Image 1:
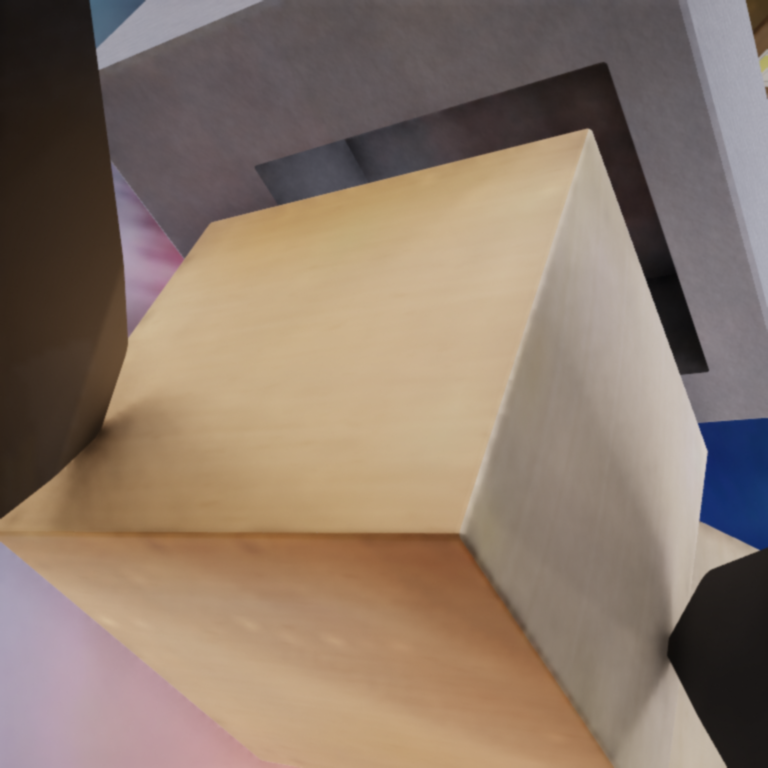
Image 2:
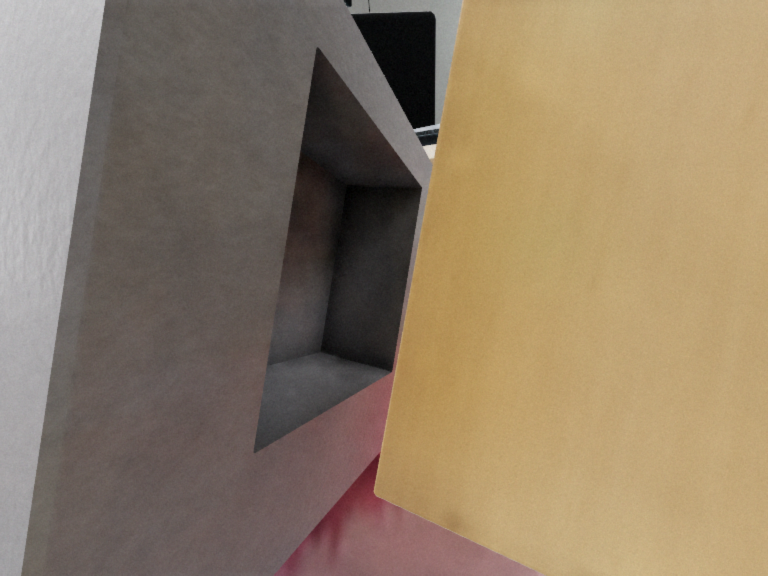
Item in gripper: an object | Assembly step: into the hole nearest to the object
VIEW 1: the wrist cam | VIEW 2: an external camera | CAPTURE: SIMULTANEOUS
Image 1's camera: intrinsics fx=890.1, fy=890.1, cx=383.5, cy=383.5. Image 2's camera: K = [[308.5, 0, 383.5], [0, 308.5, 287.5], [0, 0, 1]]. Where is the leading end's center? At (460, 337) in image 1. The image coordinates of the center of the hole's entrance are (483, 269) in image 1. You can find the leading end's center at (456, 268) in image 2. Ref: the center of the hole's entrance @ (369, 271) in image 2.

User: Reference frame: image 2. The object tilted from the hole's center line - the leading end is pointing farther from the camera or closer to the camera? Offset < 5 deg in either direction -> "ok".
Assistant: ok
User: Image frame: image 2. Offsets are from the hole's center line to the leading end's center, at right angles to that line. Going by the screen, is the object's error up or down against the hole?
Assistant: The error is up on the screen.
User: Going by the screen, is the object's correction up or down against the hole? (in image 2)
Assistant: The correction is down on the screen.
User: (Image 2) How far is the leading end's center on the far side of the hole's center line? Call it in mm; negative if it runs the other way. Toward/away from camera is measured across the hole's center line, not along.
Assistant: -3.4
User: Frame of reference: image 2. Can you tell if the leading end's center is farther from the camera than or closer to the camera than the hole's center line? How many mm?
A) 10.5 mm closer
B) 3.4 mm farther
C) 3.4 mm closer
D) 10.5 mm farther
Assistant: C
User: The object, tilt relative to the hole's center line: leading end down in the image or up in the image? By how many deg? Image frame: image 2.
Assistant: Up, 1 deg
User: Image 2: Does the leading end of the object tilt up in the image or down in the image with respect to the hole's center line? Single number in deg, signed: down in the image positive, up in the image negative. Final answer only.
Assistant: -1
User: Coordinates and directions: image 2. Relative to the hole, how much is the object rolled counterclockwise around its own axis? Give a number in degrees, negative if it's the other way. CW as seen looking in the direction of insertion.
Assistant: 0
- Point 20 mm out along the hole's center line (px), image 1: (453, 352)
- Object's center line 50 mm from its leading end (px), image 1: (347, 633)
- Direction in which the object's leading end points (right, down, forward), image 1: [0.32, -0.72, 0.61]
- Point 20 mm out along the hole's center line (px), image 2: (453, 283)
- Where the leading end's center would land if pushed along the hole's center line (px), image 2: (364, 256)
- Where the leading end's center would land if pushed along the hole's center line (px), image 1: (491, 250)
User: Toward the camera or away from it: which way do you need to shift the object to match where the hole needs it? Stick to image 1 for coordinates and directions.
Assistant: Away
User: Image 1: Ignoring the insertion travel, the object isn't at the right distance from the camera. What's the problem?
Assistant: It's too close to the camera.
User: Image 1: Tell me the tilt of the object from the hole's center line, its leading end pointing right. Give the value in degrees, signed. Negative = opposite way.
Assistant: 1
